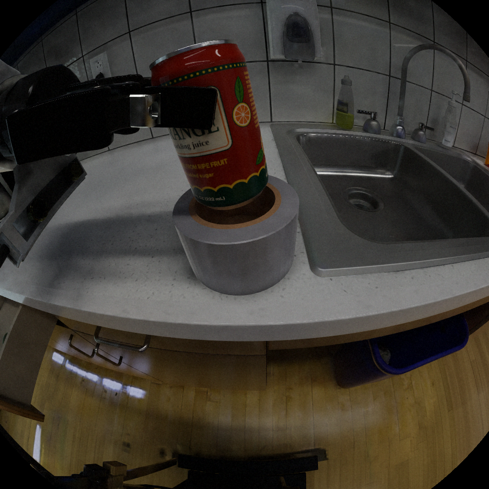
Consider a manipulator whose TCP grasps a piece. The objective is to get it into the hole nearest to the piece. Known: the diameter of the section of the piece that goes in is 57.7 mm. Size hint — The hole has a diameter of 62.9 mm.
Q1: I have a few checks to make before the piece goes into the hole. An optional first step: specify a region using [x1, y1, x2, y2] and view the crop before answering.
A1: [90, 0, 390, 300]
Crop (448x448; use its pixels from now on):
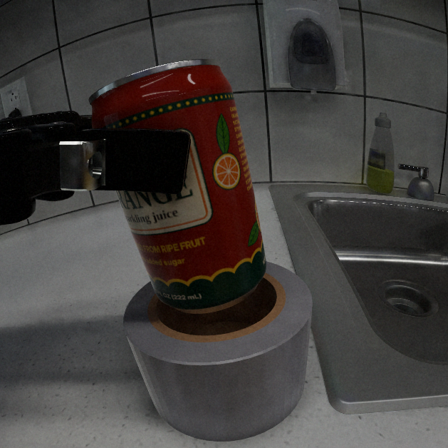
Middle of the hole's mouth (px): (215, 297)
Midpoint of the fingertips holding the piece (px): (202, 153)
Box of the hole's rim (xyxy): [156, 269, 276, 335]
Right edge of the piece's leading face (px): (259, 274)
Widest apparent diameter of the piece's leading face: 95 px
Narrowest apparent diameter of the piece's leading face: 48 px
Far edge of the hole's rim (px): (211, 270)
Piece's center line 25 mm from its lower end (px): (200, 242)
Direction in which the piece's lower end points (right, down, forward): [0.21, 0.68, 0.70]
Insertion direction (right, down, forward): [0.09, 0.71, 0.70]
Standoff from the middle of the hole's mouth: 5.4 mm
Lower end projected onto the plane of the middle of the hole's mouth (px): (214, 294)

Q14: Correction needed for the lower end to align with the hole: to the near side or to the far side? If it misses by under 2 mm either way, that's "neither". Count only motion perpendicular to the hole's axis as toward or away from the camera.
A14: Near side

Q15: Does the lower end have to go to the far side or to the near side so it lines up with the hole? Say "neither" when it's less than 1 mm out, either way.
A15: Near side

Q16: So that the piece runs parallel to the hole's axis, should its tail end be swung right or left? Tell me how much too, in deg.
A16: Right, 7°

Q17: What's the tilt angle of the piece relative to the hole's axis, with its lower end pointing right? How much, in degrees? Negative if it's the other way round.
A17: 7
